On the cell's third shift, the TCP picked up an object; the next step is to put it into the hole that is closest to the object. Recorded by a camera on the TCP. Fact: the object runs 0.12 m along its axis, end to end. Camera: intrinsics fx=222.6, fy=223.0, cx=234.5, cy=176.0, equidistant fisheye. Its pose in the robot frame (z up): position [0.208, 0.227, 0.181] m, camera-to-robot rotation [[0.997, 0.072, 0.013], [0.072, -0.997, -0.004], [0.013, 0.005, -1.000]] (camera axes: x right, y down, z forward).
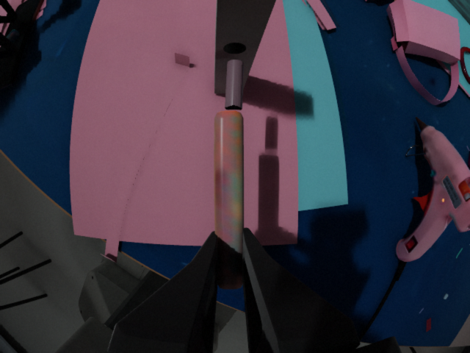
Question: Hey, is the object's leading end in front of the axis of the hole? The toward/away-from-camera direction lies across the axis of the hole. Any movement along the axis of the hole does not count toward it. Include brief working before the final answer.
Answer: Leading end at [235, 63], hole at [234, 48]
Gap along the axis ≈ 7.9 mm
Pushed straight in, it lands at [235, 51]
Its miss has a component of 2.5 px away from the viewer
Scale that way ≈ 0.94 px/mm
Offset = 2.5 / 0.94 = 2.7 mm
=> No
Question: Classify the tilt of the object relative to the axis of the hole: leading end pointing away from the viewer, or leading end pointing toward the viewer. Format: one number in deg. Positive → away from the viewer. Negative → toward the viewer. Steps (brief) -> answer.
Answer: If it were straight, the object would be seen about 61° from end-on
It's seen about 63° from end-on
Its back end leans 63 - 61 = 2° away from the viewer, so its leading end points toward the viewer
=> -2
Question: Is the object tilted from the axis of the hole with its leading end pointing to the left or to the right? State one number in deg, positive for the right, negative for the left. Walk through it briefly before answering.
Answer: Leading end at [235, 63]
50 mm back along its center line: [235, 155]
If it were straight, that would be at [237, 155]
The difference has a component of 2.7 px to the left
At about 2.04 px/mm, that's 2.7 / 2.04 = 1.3 mm
Its back end leans asin(1.3 / 50) = 1° that way, so its leading end points to the right
=> 1
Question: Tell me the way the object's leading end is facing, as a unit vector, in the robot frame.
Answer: [-0.07, 1.00, 0.03]
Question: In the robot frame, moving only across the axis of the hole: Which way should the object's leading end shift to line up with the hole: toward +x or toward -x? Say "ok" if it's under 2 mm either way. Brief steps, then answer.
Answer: Move to the right ≈ -0.1 mm, along [1.00, 0.10, 0.03]
Move away from the viewer ≈ -2.6 mm, along [0.03, 0.00, -1.00]
x: -0.1 × 1.0 + -2.6 × 0.03 = -0.2 mm
=> ok
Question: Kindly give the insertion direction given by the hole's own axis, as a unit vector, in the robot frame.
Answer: [-0.10, 1.00, 0.00]
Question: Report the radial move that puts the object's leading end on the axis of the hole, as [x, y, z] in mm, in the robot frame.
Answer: [-0.2, 0.0, 2.6]
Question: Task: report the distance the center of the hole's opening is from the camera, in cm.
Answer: 12.5 cm
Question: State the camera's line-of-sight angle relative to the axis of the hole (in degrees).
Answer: 57 degrees
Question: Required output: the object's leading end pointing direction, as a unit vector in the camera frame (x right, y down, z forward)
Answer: [0.00, -1.00, -0.03]
